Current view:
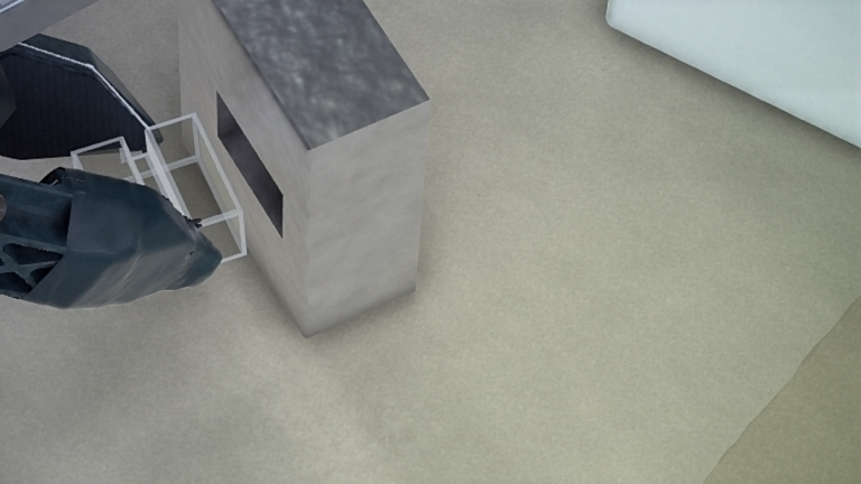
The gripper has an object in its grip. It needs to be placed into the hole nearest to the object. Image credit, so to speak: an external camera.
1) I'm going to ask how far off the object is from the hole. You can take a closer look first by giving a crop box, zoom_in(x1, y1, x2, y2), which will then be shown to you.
zoom_in(110, 30, 380, 300)
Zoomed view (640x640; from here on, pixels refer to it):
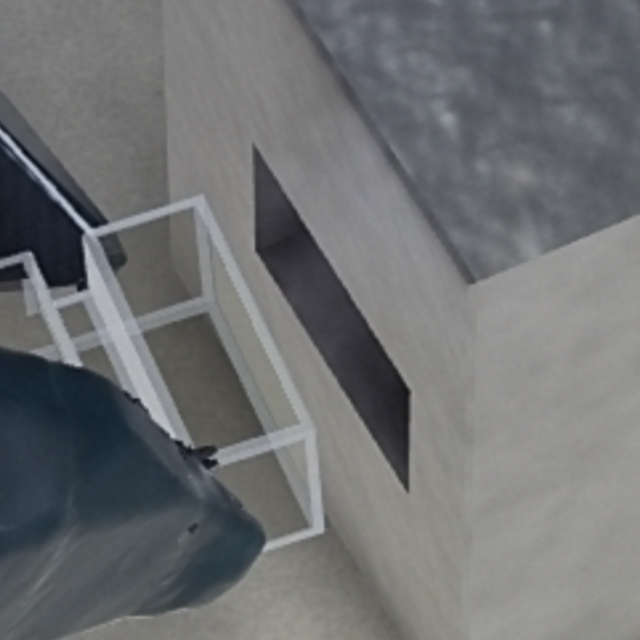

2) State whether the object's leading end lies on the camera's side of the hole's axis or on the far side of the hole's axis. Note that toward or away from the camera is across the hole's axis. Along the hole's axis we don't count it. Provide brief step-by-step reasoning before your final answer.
Leading end at (263, 362), hole at (331, 318)
Gap along the axis ≈ 6.3 mm
Pushed straight in, it lands at (326, 336)
Its miss has a component of 11.0 px away from the camera
Scale that way ≈ 2.94 px/mm
Offset = 11.0 / 2.94 = 3.7 mm
Final answer: far side

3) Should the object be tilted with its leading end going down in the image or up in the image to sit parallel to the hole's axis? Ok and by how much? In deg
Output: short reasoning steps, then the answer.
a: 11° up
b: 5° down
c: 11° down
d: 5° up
Leading end at (263, 362)
10 mm back along its center line: (158, 396)
If it were straight, that would be at (163, 404)
The difference has a component of 9.3 px up in the image
At about 11.26 px/mm, that's 9.3 / 11.26 = 0.8 mm
Its rear end leans asin(0.8 / 10) = 5° that way, so its leading end points down in the image
Final answer: d

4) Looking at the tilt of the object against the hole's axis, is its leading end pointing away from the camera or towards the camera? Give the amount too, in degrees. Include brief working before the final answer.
Leading end at (263, 362)
10 mm back along its center line: (158, 396)
If it were straight, that would be at (163, 404)
The difference has a component of 2.3 px away from the camera
At about 2.68 px/mm, that's 2.3 / 2.68 = 0.9 mm
Its rear end leans asin(0.9 / 10) = 5° that way, so its leading end points towards the camera
Final answer: 5° towards

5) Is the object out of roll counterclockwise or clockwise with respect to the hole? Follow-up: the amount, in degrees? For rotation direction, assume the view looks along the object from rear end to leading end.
4° counterclockwise

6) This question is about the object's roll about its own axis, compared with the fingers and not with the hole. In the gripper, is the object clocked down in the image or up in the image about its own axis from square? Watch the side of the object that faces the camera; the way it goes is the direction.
up

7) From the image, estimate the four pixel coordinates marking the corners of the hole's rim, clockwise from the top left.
(252, 141), (410, 390), (409, 496), (254, 250)

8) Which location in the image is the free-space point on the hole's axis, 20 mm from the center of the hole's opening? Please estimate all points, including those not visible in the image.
(128, 403)

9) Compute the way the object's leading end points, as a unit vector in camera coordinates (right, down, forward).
[0.92, -0.31, 0.23]

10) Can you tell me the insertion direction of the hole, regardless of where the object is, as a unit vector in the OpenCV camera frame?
[0.87, -0.38, 0.31]

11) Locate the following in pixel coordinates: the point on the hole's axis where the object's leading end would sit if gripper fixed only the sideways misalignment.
(267, 345)
